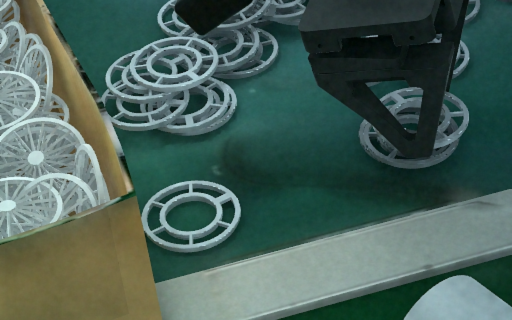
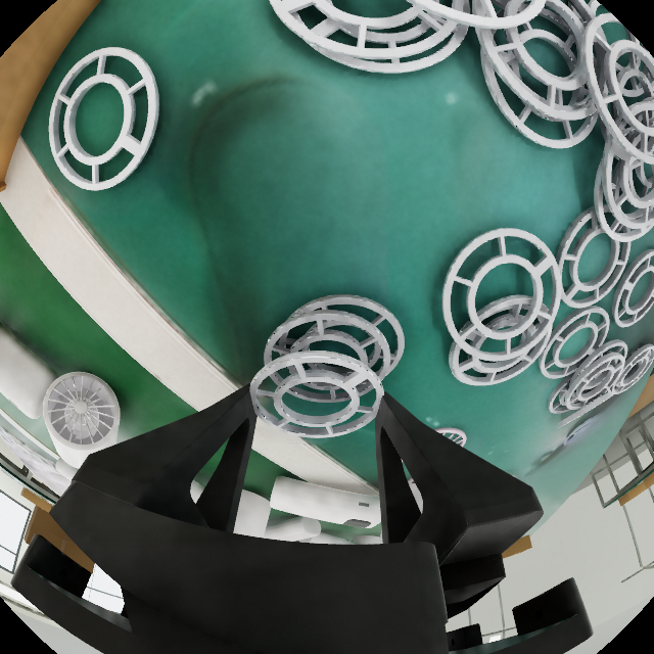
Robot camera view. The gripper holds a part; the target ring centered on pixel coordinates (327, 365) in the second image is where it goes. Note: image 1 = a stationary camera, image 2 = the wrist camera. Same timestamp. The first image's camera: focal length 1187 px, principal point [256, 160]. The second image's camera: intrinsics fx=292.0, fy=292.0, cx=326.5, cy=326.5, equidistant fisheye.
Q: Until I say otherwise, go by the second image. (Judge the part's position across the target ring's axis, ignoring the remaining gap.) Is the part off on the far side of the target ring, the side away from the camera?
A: Yes
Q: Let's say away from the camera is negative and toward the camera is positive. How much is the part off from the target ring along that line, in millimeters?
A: -5.2 mm
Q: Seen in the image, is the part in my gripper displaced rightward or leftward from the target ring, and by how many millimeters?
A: Leftward, 4.0 mm
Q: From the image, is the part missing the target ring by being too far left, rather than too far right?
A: Yes
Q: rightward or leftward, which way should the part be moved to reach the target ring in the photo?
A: rightward
